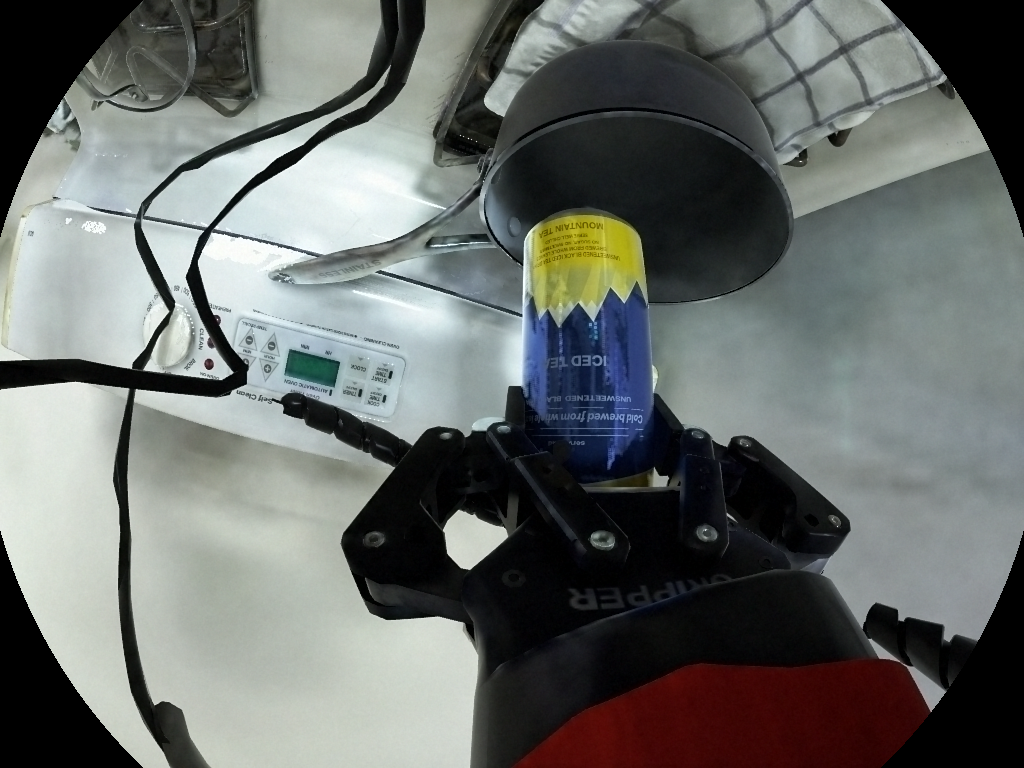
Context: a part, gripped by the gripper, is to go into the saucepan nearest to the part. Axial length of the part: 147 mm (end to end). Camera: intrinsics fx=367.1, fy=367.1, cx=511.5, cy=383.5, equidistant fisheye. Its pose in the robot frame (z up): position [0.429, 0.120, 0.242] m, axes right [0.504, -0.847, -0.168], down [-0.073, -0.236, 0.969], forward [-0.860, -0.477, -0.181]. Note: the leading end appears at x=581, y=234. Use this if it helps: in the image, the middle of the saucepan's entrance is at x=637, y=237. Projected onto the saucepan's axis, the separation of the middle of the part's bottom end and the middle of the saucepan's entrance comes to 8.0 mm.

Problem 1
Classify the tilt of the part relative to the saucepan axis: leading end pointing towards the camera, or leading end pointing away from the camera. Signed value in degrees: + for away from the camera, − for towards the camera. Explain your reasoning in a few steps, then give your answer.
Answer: Leading end at x=581, y=234
50 mm back along its center line: x=586, y=329
If it were straight, that would be at x=571, y=327
The difference has a component of 1.4 px away from the camera
At about 0.8 px/mm, that's 1.4 / 0.8 = 1.7 mm
Its back end leans asin(1.7 / 50) = 2° that way, so its leading end points towards the camera
So: -2
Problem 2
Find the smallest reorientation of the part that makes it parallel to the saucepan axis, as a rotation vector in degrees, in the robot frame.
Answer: [-7, -4, 0]
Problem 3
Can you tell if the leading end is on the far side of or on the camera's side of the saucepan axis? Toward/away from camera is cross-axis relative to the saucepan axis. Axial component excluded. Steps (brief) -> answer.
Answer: Leading end at x=581, y=234, saucepan at x=637, y=237
Gap along the axis ≈ 8.0 mm
Pushed straight in, it lands at x=583, y=222
Its miss has a component of 9.4 px towards the camera
Scale that way ≈ 1.13 px/mm
Offset = 9.4 / 1.13 = 8.3 mm
So: camera's side
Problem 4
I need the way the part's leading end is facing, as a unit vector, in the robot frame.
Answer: [-0.06, 0.12, -0.99]
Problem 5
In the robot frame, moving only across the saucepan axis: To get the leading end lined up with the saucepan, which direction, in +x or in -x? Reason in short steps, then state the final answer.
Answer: Move right ≈ 28.5 mm, along [0.67, -0.74, 0.00]
Move away from the camera ≈ 8.4 mm, along [-0.74, -0.67, 0.00]
x: 28.5 × 0.67 + 8.4 × -0.74 = 12.9 mm
So: +x
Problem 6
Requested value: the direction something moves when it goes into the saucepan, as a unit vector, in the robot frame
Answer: [0.00, 0.00, -1.00]
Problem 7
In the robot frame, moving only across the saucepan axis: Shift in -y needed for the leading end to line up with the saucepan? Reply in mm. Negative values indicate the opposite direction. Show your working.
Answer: Move right ≈ 28.5 mm, along [0.67, -0.74, 0.00]
Move away from the camera ≈ 8.4 mm, along [-0.74, -0.67, 0.00]
y: 28.5 × -0.74 + 8.4 × -0.67 = -26.7 mm
So: 26.7
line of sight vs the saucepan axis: 54°
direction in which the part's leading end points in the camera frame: [0.03, -0.98, 0.18]
